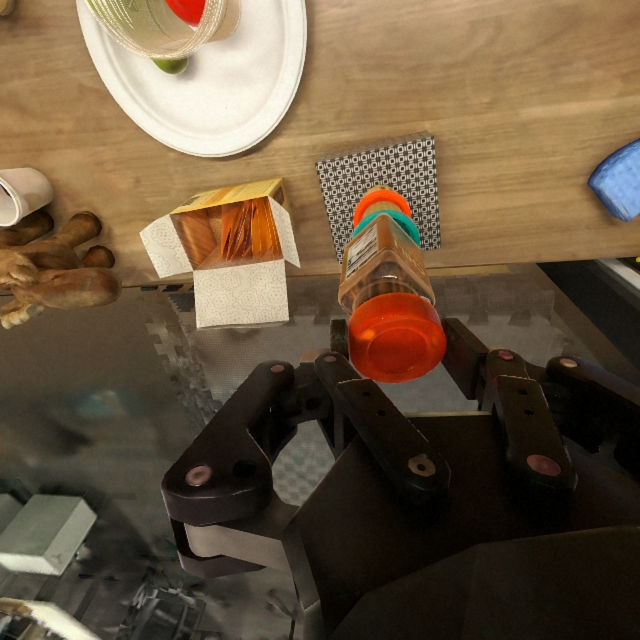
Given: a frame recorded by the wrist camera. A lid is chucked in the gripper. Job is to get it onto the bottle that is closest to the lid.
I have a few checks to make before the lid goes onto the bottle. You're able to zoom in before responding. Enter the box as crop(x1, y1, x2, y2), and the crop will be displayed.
crop(330, 250, 480, 400)
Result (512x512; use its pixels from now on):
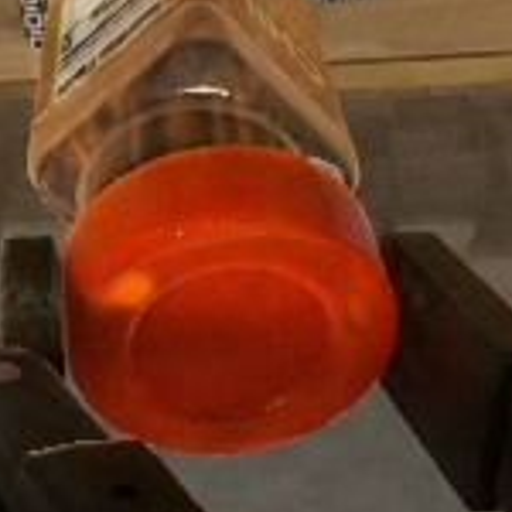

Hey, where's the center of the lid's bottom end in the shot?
[213, 272]

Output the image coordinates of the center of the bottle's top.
[197, 253]

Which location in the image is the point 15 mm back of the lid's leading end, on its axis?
[230, 347]

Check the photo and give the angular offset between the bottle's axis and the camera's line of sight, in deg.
34°

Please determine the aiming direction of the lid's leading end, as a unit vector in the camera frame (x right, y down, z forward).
[0.00, -0.64, 0.77]

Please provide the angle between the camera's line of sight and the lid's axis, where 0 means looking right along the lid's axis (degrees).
42°

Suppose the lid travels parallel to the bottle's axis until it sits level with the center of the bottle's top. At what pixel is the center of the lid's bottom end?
[208, 226]

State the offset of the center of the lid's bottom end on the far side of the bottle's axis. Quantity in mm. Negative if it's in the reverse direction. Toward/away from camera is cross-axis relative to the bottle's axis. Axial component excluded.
-4.7

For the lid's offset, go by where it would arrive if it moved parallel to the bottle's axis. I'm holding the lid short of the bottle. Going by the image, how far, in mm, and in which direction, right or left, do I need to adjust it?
2.0 mm, left

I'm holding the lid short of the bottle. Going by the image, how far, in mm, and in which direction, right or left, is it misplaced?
2.0 mm, right

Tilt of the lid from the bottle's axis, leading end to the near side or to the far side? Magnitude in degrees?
near side, 7°

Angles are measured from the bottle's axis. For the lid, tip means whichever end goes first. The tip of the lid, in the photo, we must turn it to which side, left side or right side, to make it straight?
right

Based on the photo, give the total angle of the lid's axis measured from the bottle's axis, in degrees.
9°
